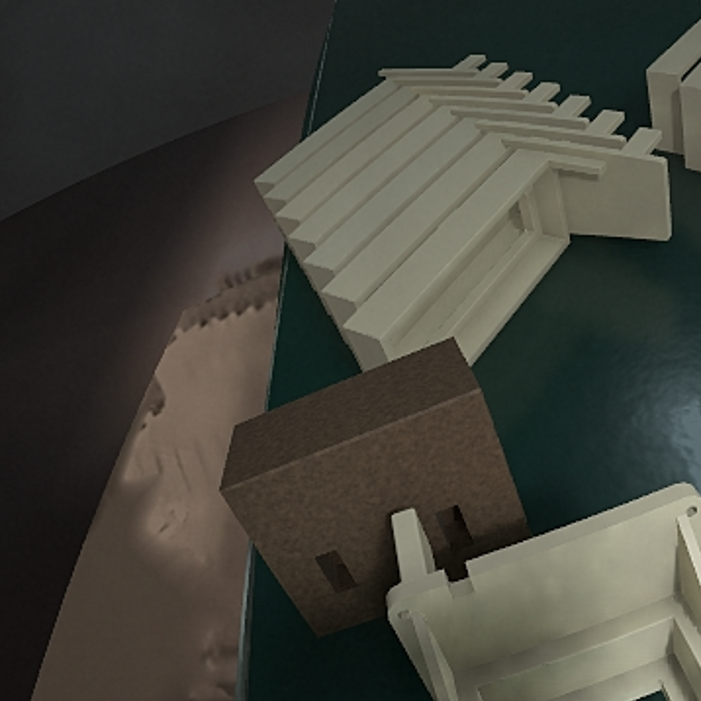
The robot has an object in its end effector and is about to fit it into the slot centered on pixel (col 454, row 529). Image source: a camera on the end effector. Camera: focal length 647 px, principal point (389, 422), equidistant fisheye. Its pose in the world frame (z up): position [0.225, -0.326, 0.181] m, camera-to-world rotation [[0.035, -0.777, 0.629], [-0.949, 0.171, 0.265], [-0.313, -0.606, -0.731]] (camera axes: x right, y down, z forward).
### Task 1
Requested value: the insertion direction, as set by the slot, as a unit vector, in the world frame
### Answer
[0.91, 0.24, -0.33]

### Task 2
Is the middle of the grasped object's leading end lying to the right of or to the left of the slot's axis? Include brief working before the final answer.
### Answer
Leading end at (411, 531), slot at (454, 529)
Gap along the axis ≈ 9.9 mm
Pushed straight in, it lands at (405, 503)
Its miss has a component of 41.5 px left
Scale that way ≈ 4.5 px/mm
Offset = 41.5 / 4.5 = 9.2 mm
Final answer: Left

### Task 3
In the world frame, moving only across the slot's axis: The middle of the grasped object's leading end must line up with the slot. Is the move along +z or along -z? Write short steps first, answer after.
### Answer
Move right ≈ 9.2 mm, along [0.21, -0.97, -0.14]
Move to the far side ≈ 10.2 mm, along [-0.35, 0.06, -0.93]
z: 9.2 × -0.14 + 10.2 × -0.93 = -10.8 mm
Final answer: -z

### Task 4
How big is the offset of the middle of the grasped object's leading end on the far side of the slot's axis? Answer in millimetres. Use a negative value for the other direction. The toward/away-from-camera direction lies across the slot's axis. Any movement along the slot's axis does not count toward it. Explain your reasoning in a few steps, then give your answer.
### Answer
Leading end at (411, 531), slot at (454, 529)
Gap along the axis ≈ 9.9 mm
Pushed straight in, it lands at (405, 503)
Its miss has a component of 36.4 px to the near side
Scale that way ≈ 3.56 px/mm
Offset = 36.4 / 3.56 = 10.2 mm
Final answer: -10.2

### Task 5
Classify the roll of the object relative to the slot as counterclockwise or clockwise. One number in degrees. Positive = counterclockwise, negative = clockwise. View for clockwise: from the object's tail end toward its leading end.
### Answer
-2

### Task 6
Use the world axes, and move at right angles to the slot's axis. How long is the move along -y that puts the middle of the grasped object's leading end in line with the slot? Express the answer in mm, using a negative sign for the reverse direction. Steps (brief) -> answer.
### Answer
Move right ≈ 9.2 mm, along [0.21, -0.97, -0.14]
Move to the far side ≈ 10.2 mm, along [-0.35, 0.06, -0.93]
y: 9.2 × -0.97 + 10.2 × 0.06 = -8.3 mm
Final answer: 8.3

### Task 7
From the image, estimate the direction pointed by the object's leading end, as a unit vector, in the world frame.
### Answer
[0.92, 0.23, -0.30]

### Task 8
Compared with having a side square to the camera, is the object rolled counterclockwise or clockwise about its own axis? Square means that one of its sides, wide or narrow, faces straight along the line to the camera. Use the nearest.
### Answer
Counterclockwise

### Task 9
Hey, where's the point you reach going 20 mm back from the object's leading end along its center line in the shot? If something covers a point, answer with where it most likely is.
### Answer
(424, 600)

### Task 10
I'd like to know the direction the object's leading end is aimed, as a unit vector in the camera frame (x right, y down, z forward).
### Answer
[-0.09, -0.50, 0.86]

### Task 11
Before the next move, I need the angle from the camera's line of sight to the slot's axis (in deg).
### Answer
39°

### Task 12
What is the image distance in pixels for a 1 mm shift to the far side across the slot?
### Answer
3.4

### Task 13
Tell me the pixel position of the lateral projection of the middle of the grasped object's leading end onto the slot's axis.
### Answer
(462, 556)
